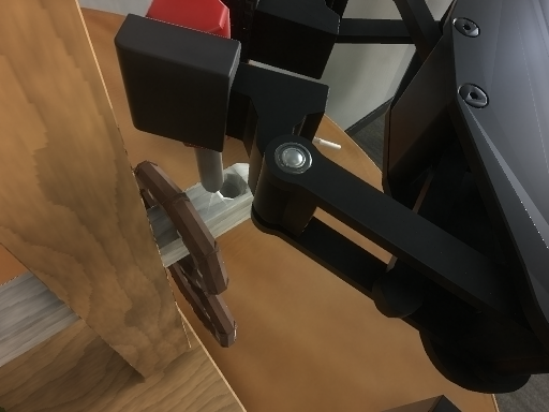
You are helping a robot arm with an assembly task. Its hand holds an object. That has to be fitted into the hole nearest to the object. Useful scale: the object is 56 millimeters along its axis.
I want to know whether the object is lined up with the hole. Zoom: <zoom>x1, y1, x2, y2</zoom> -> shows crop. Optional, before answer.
<zoom>130, 110, 270, 250</zoom>
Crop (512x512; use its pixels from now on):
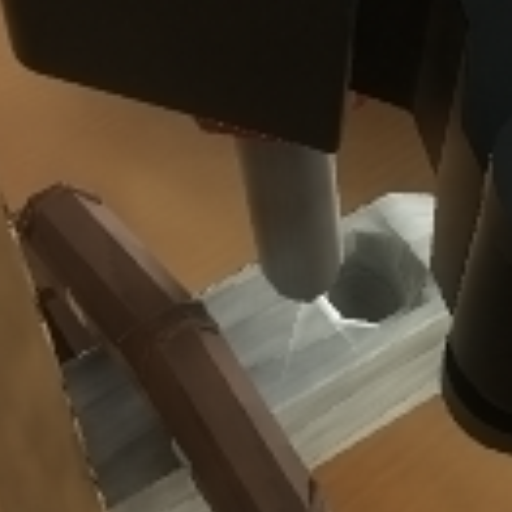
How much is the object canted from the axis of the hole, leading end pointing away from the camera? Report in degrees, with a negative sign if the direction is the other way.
3
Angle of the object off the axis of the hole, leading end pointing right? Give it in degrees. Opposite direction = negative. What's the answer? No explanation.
3
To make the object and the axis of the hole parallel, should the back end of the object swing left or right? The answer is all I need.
right
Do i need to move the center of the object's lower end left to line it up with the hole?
no
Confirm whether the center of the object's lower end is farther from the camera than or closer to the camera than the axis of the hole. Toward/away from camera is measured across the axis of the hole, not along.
closer
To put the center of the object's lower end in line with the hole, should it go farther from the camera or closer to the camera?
farther
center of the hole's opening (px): (366, 278)
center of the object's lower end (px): (306, 290)
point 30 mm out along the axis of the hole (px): (371, 7)
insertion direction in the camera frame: [-0.11, 0.54, 0.83]
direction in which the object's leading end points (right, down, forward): [-0.06, 0.49, 0.87]
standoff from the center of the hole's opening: 3.0 mm
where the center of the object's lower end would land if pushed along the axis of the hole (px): (307, 311)
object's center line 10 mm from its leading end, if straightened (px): (302, 211)
